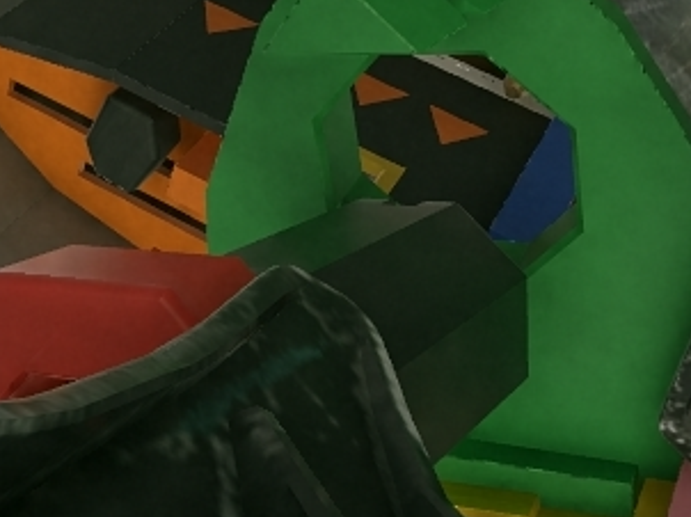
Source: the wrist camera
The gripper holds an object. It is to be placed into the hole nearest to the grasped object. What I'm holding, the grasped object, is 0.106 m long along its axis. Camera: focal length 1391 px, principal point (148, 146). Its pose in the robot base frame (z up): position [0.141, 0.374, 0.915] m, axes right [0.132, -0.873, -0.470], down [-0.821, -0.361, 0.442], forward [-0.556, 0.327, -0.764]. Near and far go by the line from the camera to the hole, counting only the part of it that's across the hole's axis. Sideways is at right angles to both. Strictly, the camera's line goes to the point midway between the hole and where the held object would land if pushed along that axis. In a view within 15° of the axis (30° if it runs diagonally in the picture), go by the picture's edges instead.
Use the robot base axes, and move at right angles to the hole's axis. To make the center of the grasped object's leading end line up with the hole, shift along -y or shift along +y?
+y
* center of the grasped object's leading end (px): (418, 311)
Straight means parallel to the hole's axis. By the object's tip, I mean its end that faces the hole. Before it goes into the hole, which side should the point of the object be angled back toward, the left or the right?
It should be angled back toward the left.
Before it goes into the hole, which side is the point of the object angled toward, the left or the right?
It's angled toward the right.
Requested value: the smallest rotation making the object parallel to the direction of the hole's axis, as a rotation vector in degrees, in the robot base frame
[7, -17, 0]
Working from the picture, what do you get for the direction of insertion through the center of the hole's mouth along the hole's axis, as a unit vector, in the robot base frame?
[0.00, 0.00, -1.00]
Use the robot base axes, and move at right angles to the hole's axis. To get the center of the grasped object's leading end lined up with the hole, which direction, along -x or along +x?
+x
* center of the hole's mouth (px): (443, 174)
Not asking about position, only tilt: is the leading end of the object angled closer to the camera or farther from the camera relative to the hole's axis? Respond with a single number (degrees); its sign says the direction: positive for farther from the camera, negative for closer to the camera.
16
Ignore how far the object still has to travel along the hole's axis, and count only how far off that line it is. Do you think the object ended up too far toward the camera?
No
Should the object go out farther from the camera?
No
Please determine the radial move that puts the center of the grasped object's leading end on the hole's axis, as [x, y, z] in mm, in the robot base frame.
[20.4, 4.8, 0.0]
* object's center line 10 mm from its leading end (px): (397, 325)
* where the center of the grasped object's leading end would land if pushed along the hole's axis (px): (440, 274)
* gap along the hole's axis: 13 mm
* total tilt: 19°
